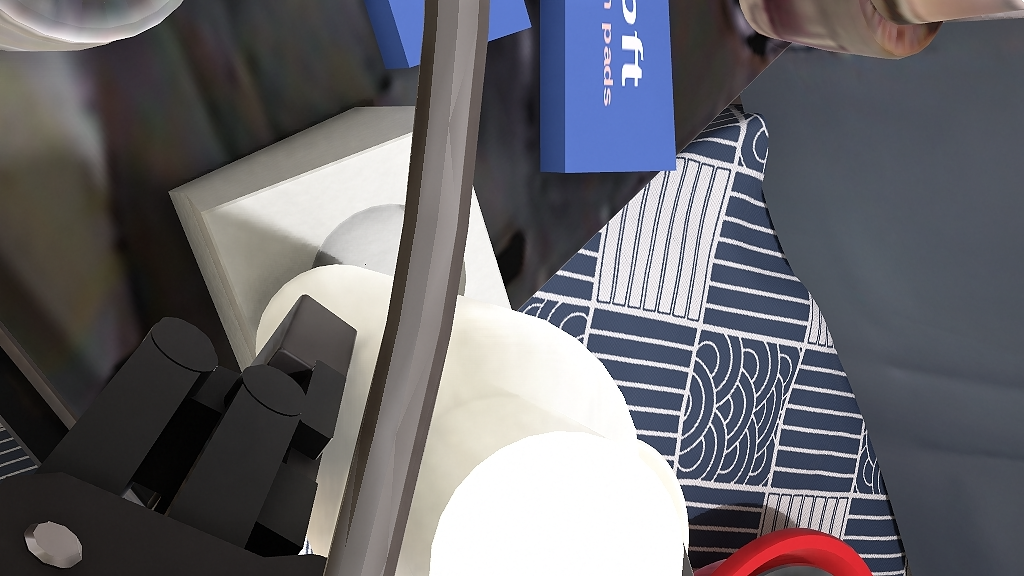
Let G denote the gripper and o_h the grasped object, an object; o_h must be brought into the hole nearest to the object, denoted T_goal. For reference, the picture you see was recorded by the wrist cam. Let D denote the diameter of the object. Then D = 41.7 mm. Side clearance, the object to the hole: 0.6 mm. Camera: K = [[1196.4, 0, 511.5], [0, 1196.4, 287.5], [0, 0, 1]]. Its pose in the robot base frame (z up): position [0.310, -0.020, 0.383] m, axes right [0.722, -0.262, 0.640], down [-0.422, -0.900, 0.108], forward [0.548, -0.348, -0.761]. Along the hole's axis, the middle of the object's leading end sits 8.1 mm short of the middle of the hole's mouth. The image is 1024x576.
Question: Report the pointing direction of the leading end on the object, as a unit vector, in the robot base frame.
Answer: [0.38, -0.23, -0.90]

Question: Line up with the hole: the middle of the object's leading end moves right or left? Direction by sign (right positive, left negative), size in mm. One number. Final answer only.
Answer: 16.1

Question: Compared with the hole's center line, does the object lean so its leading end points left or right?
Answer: right

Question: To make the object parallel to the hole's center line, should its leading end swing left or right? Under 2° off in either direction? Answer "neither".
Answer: left

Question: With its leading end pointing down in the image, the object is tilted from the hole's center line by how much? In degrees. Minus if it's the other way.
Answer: 12

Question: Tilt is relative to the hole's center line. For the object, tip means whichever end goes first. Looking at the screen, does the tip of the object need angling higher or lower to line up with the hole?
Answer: Higher

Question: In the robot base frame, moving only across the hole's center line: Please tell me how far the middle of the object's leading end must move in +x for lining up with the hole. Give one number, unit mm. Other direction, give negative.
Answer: 18.1

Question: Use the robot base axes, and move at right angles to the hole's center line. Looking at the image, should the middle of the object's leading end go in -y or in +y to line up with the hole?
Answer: +y

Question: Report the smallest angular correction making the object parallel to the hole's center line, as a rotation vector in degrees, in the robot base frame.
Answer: [13, 4, 4]

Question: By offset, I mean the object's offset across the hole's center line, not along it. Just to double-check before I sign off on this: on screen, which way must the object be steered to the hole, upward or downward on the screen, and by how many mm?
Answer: Upward, 12.9 mm

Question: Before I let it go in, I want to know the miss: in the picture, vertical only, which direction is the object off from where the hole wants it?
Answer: Down
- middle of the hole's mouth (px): (389, 284)
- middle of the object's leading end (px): (339, 346)
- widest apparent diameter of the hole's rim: 163 px
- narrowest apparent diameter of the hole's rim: 151 px
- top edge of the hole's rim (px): (387, 203)
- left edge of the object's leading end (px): (255, 354)
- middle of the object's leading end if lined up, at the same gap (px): (398, 291)
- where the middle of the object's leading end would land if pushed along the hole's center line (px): (331, 337)
